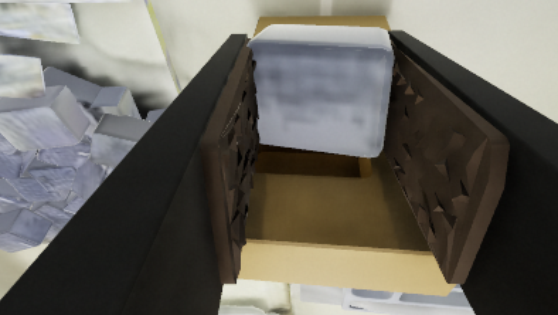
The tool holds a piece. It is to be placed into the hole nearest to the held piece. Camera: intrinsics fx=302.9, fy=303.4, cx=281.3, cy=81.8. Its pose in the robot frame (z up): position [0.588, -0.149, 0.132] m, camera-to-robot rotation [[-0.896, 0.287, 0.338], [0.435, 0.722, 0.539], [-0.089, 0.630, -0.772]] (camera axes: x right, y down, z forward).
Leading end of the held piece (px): (318,134)
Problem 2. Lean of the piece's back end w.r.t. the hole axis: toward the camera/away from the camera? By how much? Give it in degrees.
Away, 15.5°
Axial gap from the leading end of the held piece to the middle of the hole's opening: 4.6 mm
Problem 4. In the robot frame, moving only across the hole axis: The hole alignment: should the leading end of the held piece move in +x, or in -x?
+x
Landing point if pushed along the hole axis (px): (317,145)
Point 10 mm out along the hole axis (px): (305,119)
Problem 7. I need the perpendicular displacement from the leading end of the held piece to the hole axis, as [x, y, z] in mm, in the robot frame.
[3.1, -1.3, 0.0]
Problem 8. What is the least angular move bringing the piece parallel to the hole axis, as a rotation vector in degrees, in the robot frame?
[-14, 6, 0]
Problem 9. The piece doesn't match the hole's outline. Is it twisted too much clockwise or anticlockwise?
clockwise
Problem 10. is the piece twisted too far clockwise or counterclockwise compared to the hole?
clockwise
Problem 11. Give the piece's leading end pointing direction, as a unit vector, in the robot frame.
[0.38, 0.89, 0.27]
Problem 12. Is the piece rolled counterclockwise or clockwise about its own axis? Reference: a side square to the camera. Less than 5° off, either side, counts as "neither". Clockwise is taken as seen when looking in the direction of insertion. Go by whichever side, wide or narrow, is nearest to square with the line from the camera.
Clockwise
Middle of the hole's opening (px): (305,144)
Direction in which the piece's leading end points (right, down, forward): [0.03, 0.92, 0.40]
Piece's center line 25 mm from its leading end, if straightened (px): (320,56)
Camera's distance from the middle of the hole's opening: 8.6 cm
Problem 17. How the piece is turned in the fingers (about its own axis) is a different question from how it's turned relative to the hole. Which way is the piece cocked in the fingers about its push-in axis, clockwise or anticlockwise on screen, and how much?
clockwise, 13.5°
